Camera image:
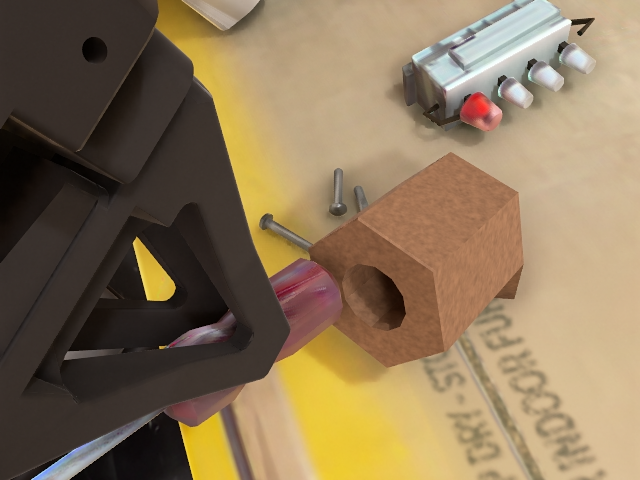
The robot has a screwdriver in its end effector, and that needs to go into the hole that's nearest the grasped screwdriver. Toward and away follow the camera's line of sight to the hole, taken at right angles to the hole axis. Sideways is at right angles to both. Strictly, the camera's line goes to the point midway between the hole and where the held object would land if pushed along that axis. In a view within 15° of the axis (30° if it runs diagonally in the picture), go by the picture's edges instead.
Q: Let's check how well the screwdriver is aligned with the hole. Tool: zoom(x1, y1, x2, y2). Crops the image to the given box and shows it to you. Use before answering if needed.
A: zoom(270, 170, 500, 400)
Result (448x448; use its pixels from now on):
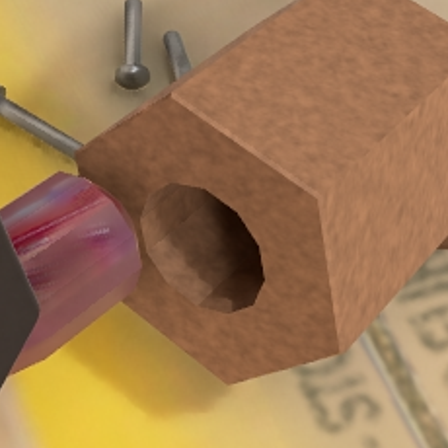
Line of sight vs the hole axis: 49°
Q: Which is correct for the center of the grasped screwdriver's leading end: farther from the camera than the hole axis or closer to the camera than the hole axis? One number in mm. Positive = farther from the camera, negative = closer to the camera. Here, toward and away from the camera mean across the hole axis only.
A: 8
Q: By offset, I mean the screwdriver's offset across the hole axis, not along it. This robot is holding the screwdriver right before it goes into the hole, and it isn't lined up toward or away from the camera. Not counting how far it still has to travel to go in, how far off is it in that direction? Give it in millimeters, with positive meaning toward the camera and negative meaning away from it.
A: -8 mm
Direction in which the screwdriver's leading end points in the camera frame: [0.69, -0.45, 0.56]
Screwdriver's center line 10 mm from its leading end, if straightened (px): [63, 255]
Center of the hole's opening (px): [200, 249]
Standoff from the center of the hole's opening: 4 mm
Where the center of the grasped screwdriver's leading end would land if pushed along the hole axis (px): [122, 209]
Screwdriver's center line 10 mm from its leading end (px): [59, 255]
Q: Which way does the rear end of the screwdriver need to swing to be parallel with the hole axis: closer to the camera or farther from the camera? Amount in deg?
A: Closer, 6°
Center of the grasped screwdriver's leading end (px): [107, 221]
